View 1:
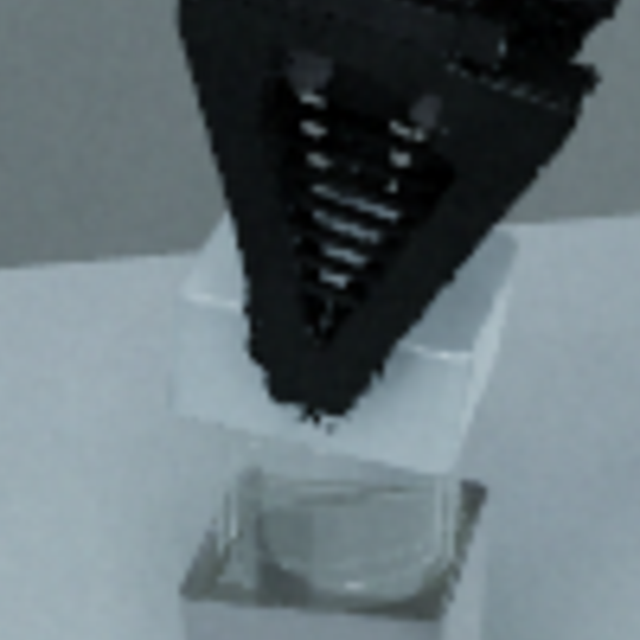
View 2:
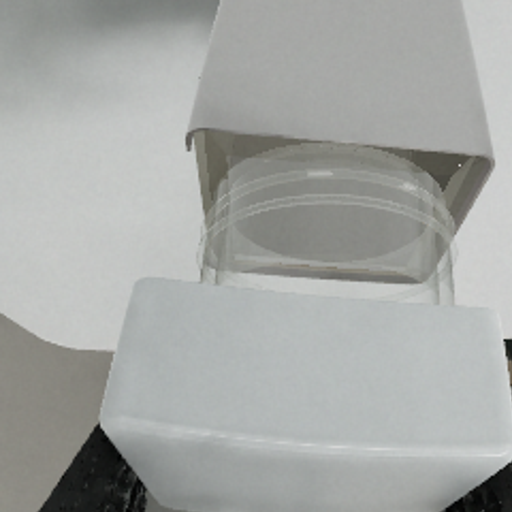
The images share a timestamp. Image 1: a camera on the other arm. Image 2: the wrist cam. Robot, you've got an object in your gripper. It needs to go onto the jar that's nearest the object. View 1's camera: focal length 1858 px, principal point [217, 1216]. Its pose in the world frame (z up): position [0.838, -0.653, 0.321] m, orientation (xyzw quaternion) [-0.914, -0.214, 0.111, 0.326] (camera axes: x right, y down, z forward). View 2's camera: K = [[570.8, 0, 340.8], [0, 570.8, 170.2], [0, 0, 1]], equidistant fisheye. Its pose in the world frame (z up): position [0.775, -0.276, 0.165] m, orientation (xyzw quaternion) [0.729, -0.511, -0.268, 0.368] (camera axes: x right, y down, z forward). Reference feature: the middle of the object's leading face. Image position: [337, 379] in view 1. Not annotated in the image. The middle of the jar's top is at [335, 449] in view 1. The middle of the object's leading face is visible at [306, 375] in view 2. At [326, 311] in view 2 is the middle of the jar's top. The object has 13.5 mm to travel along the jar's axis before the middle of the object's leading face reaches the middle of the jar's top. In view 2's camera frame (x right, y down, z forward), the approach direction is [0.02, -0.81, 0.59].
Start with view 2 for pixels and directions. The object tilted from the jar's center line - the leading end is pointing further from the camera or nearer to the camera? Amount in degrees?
9° further

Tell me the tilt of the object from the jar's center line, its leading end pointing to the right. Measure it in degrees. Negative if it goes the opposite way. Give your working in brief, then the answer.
Leading end at [306, 375]
20 mm back along its center line: [300, 473]
If it were straight, that would be at [302, 476]
The difference has a component of 1.5 px to the left
At about 5.58 px/mm, that's 1.5 / 5.58 = 0.3 mm
Its back end leans asin(0.3 / 20) = 1° that way, so its leading end points to the right
=> 1
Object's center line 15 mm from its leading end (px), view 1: [347, 307]
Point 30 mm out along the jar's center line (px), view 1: [333, 306]
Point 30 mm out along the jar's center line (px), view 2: [321, 459]
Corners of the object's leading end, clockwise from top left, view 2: [128, 272], [507, 307], [418, 431], [173, 410]
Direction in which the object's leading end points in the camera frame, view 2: [0.02, -0.71, 0.71]
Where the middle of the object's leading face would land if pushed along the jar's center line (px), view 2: [308, 311]
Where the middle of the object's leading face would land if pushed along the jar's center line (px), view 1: [338, 441]
